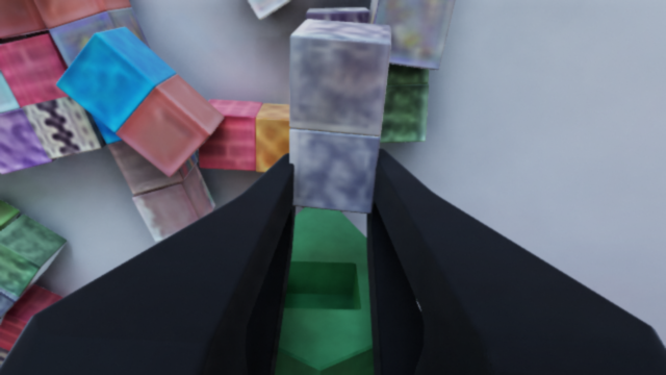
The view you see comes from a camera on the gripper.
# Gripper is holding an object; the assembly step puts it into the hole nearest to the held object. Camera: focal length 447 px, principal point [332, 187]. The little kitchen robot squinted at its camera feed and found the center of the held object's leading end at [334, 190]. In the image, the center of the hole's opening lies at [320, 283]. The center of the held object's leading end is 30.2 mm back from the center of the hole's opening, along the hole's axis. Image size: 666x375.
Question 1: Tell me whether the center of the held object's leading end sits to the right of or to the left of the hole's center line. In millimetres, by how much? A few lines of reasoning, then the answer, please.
Leading end at [334, 190], hole at [320, 283]
Gap along the axis ≈ 30.2 mm
Pushed straight in, it lands at [328, 284]
Its miss has a component of 7.9 px to the right
Scale that way ≈ 3.46 px/mm
Offset = 7.9 / 3.46 = 2.3 mm
=> Right, 2.3 mm

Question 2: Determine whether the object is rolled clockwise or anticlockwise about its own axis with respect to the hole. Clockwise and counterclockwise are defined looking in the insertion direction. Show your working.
Across its leading end, its midline runs from [295, 186] to [372, 194]
Matched to the hole, that would run from [295, 188] to [372, 191]
So it's rolled about 7° clockwise
=> Clockwise

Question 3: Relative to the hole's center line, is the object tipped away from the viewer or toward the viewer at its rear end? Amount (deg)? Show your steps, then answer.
If it were straight, the object would be seen about 65° from end-on
It's seen about 60° from end-on
Its rear end leans 65 - 60 = 5° toward the viewer, so its leading end points away from the viewer
=> Toward, 5 deg

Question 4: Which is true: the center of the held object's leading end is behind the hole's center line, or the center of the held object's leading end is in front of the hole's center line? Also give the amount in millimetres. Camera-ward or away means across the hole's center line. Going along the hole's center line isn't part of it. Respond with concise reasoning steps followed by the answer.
Leading end at [334, 190], hole at [320, 283]
Gap along the axis ≈ 30.2 mm
Pushed straight in, it lands at [328, 284]
Its miss has a component of 0.9 px toward the viewer
Scale that way ≈ 2.14 px/mm
Offset = 0.9 / 2.14 = 0.4 mm
=> In front, 0.4 mm

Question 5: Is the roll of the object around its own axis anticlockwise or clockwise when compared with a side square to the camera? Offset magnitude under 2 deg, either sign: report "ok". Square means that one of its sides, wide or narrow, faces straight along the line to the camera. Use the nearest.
Clockwise

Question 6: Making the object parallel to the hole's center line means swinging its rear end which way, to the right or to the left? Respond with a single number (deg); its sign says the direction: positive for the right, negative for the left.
0

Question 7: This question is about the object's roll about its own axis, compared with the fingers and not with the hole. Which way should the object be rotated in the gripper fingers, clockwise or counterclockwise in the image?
Counterclockwise

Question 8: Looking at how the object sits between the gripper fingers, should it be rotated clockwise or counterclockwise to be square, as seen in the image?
Counterclockwise
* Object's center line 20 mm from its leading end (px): [338, 117]
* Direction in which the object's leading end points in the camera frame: [-0.05, 0.87, 0.49]
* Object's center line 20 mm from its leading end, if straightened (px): [338, 115]
